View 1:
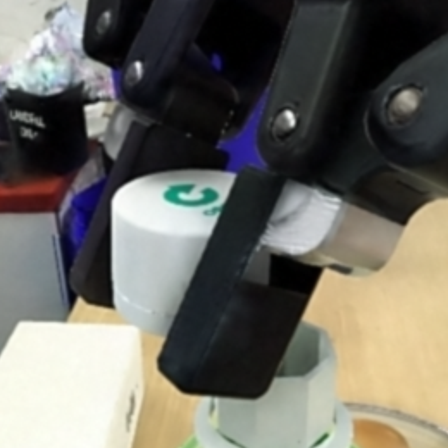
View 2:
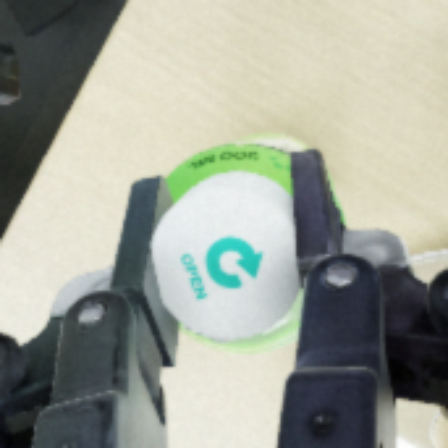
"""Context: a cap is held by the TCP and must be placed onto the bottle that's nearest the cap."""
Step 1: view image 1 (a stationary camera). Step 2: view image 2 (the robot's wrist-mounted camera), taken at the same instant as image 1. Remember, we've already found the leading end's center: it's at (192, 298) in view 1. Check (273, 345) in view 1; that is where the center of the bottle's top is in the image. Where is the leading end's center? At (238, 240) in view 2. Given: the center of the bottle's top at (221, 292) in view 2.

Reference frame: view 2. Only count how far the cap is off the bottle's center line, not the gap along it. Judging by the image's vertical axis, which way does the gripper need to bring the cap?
Down
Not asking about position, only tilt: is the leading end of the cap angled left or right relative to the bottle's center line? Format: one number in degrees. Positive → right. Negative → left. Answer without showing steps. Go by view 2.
1
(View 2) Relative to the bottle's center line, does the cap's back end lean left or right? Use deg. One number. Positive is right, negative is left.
-1
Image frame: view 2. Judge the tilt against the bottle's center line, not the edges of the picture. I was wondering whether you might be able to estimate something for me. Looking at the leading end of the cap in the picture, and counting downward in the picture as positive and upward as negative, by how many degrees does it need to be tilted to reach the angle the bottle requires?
+3°
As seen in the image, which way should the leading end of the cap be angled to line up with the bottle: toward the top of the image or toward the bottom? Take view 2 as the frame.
bottom
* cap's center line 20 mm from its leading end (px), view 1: (194, 199)
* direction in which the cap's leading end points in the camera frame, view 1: [0.00, 0.90, 0.45]
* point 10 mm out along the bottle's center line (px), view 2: (215, 303)
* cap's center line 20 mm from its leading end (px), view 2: (226, 263)
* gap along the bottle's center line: 12.1 mm
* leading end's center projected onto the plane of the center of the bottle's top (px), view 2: (243, 231)
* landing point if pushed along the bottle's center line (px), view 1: (195, 351)
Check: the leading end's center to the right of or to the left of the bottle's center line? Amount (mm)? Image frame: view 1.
left, 15.3 mm
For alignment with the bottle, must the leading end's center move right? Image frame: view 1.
yes
